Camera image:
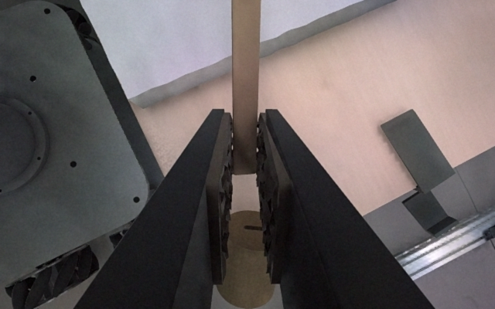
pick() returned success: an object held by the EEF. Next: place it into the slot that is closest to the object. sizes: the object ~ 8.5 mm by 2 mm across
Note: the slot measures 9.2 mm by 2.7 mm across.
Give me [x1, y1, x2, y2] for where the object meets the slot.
[110, 90, 320, 300]
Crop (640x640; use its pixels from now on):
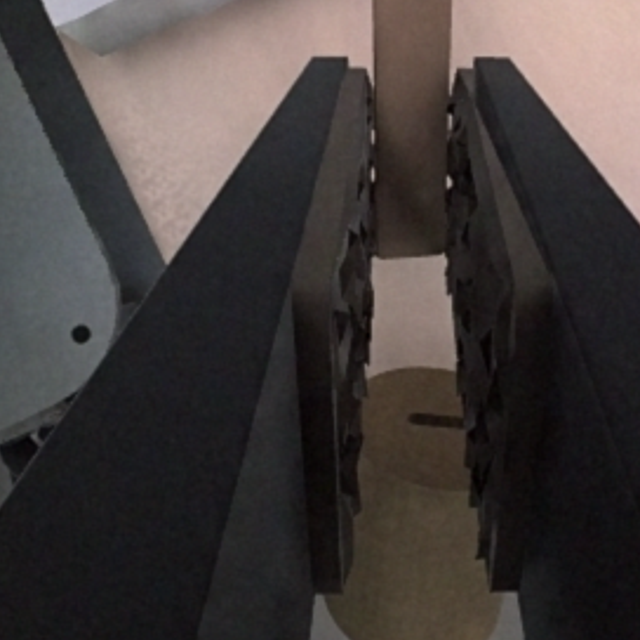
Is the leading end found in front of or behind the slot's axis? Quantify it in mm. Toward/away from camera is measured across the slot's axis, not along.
in front, 4.1 mm
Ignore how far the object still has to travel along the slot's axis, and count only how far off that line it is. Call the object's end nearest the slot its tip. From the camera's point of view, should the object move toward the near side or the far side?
Toward the far side.
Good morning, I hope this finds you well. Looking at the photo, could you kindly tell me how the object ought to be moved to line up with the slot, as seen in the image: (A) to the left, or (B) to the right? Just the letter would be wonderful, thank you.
B
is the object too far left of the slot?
yes
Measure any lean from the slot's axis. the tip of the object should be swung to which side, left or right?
left
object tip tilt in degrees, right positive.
7
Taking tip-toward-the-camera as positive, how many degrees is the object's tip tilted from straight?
-3 degrees
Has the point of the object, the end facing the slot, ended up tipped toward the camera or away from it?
Away from it
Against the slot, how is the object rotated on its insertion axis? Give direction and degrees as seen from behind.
Anticlockwise 8°
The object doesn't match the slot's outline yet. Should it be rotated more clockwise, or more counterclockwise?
It should be rotated more clockwise.
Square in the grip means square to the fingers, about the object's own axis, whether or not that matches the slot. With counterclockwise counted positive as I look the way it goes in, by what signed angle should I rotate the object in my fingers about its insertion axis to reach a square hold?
-8°
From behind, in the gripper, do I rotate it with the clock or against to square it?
with
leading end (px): (410, 256)
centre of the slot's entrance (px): (440, 421)
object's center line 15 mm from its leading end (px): (411, 135)
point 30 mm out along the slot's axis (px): (476, 215)
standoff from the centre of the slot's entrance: 24.9 mm
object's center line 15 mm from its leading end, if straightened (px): (427, 136)
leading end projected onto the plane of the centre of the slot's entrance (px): (385, 430)
